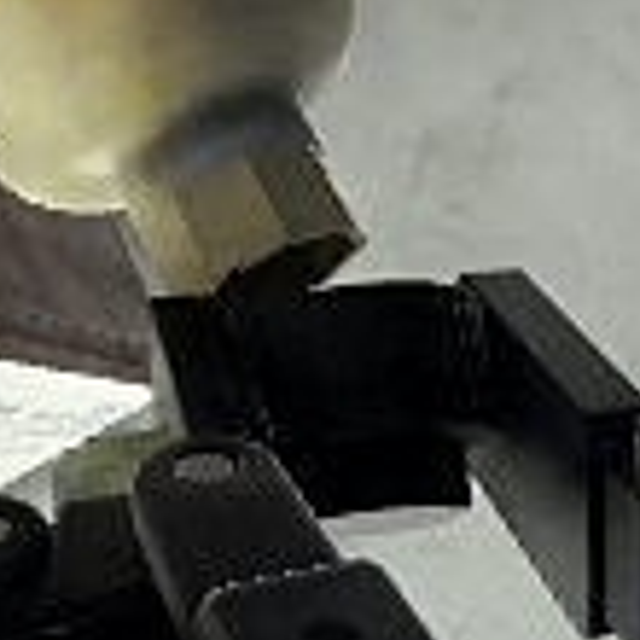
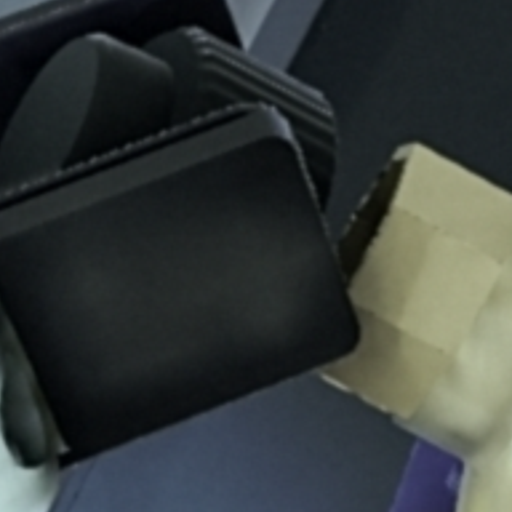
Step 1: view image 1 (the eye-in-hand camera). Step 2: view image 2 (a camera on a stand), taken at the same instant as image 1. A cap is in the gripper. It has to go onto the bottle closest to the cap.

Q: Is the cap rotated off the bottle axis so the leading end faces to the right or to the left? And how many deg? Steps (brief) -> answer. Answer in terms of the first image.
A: Leading end at (342, 321)
20 mm back along its center line: (375, 517)
If it were straight, that would be at (437, 499)
The difference has a component of 63.0 px to the left
At about 10.32 px/mm, that's 63.0 / 10.32 = 6.1 mm
Its tail end leans asin(6.1 / 20) = 18° that way, so its leading end points to the right
=> 18° right

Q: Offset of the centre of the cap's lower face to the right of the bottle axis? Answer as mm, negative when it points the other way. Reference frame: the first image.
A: +4.1

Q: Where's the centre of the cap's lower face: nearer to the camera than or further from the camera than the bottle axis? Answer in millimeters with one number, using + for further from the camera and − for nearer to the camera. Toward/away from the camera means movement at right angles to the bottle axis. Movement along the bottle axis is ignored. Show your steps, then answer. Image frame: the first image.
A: The first image: leading end at (342, 321), bottle at (275, 280)
The second image: leading end at (246, 235), bottle at (350, 252)
Let g be the gap along the axis, d the offset away from the first image's camera, and s the offset to the right in the first image
s ≈ 4.1 mm
In the first image it looks 6.8 mm out along the axis: 0.96 g + 0.29 d = 6.8
In the second image it looks 2.9 mm across the axis (down is positive): -1.0 d - 0.03 s = 2.9
Solving: g = 8.0 mm, d = -3.0 mm
=> -3.0
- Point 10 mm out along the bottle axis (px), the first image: (318, 362)
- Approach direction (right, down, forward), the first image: [-0.39, -0.83, 0.40]
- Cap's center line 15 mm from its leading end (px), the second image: (97, 160)
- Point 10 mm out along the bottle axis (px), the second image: (246, 196)
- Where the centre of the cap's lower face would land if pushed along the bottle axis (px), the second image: (328, 279)
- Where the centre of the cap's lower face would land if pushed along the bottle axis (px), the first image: (306, 254)

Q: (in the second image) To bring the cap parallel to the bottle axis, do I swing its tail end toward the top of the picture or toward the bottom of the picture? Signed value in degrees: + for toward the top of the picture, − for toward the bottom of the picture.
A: +2

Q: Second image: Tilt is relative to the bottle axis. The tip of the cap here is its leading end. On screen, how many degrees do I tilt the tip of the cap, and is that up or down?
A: 2°, down
